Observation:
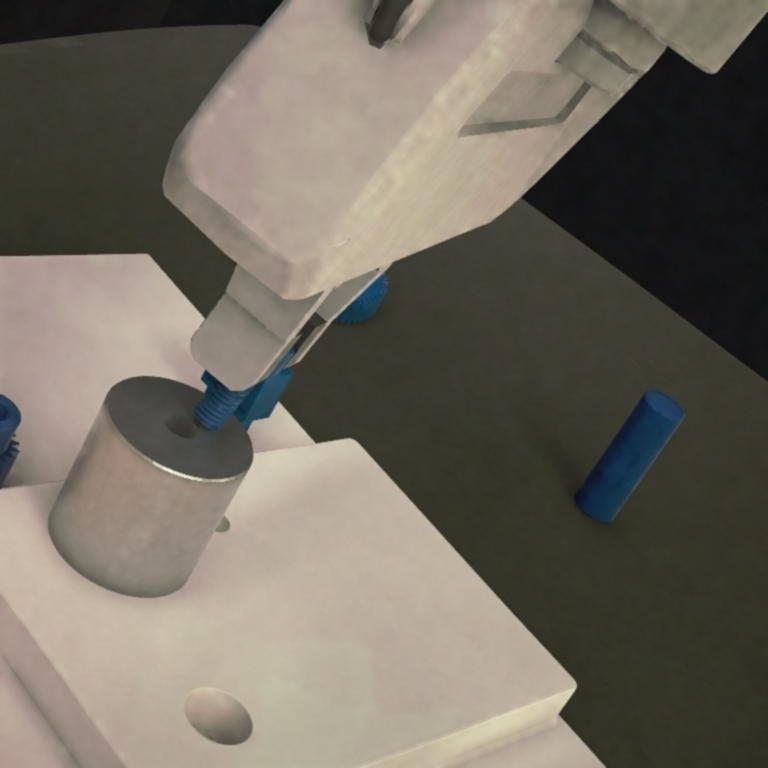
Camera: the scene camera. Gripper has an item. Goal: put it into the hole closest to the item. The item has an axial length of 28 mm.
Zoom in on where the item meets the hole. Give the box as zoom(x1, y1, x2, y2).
zoom(140, 370, 260, 490)
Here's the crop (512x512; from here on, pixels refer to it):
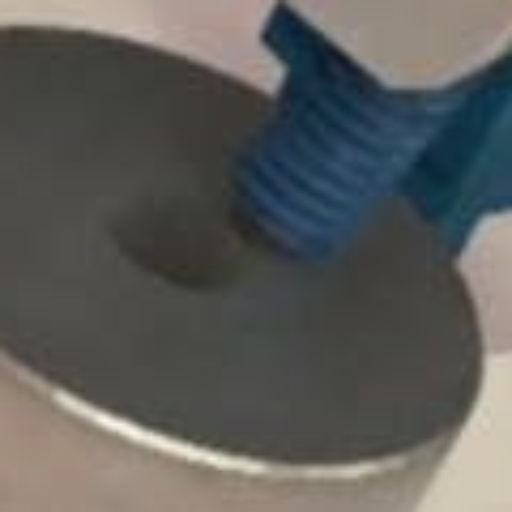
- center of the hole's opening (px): (176, 240)
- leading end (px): (281, 211)
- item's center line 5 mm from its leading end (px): (332, 148)
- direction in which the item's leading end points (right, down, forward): [-0.61, 0.72, 0.32]
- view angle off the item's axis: 67°
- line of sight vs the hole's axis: 58°
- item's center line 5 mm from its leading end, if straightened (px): (316, 145)
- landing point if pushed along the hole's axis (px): (273, 226)
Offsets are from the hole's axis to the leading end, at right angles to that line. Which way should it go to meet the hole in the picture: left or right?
Left
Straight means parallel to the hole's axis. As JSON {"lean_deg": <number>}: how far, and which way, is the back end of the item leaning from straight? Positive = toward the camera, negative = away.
{"lean_deg": -8}
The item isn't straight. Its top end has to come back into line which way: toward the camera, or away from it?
toward
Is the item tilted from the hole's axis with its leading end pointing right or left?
left
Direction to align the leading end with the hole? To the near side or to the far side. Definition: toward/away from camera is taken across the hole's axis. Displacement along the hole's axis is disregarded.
near side
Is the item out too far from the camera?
Yes
